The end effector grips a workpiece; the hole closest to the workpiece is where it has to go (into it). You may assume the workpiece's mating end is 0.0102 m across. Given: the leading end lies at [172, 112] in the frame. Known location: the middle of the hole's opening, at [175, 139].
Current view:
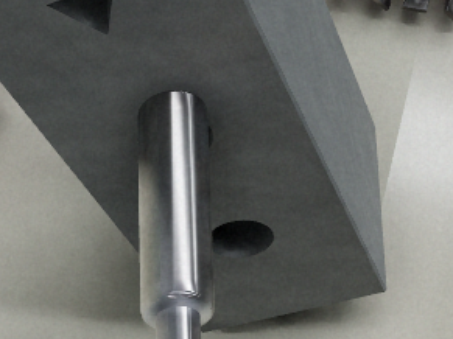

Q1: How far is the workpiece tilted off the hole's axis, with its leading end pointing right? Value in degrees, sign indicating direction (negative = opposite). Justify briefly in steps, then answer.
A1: Leading end at [172, 112]
30 mm back along its center line: [177, 294]
If it were straight, that would be at [174, 294]
The difference has a component of 3.1 px right
At about 7.31 px/mm, that's 3.1 / 7.31 = 0.4 mm
Its tail end leans asin(0.4 / 30) = 1° that way, so its leading end points left
So: -1
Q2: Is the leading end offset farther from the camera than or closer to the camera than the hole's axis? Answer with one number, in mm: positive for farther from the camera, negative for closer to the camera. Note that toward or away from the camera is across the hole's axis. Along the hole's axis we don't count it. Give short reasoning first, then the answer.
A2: Leading end at [172, 112], hole at [175, 139]
Gap along the axis ≈ 0.2 mm
Pushed straight in, it lands at [172, 111]
Its miss has a component of 28.1 px closer to the camera
Scale that way ≈ 4.43 px/mm
Offset = 28.1 / 4.43 = 6.3 mm
So: -6.3
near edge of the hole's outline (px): [175, 114]
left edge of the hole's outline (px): [137, 141]
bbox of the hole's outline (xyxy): [137, 114, 213, 163]
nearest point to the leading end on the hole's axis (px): [175, 140]
